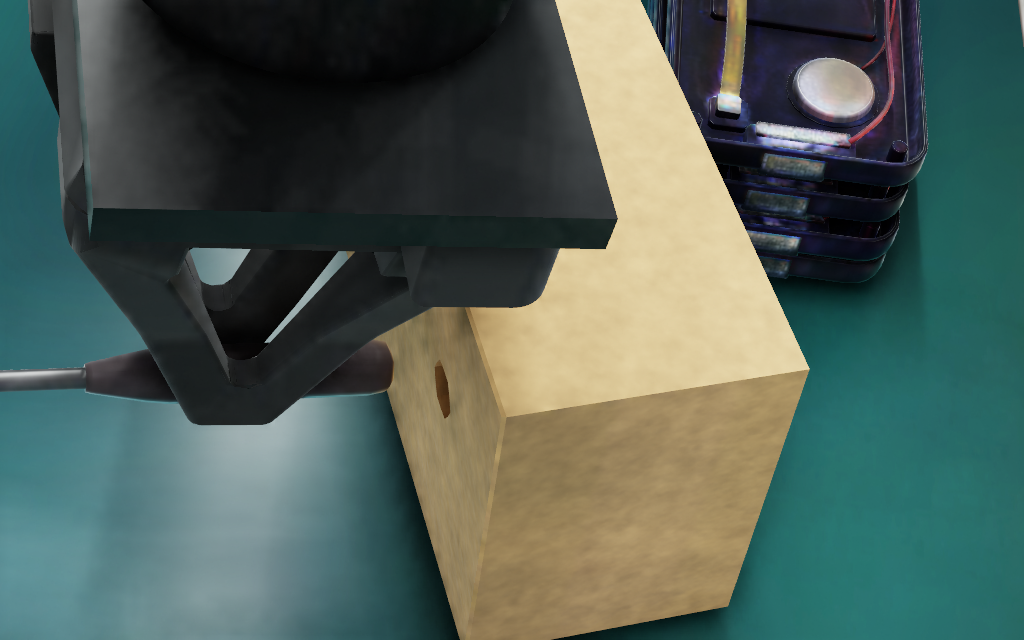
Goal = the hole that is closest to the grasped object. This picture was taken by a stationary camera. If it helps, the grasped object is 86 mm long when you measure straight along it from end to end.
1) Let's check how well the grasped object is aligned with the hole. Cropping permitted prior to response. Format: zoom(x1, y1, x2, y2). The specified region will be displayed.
zoom(320, 250, 540, 470)
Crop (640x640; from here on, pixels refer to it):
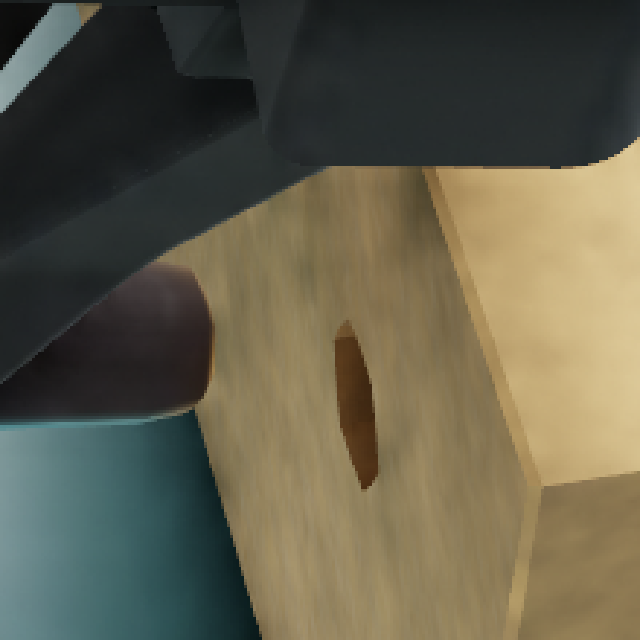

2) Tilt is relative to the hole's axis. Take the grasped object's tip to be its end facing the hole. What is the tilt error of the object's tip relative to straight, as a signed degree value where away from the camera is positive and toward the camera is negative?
+5°

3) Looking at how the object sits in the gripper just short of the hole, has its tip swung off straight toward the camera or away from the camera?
Its tip has swung 5° away from the camera.

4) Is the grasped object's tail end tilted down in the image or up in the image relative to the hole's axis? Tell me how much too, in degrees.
Up, 6°

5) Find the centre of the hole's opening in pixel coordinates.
[355, 405]

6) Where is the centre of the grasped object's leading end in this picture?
[203, 339]

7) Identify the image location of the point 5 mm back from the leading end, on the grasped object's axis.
[123, 342]

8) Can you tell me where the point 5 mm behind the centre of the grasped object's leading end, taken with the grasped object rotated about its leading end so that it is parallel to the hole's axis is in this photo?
[122, 351]

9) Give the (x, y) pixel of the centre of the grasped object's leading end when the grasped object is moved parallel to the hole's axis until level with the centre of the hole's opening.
[333, 320]
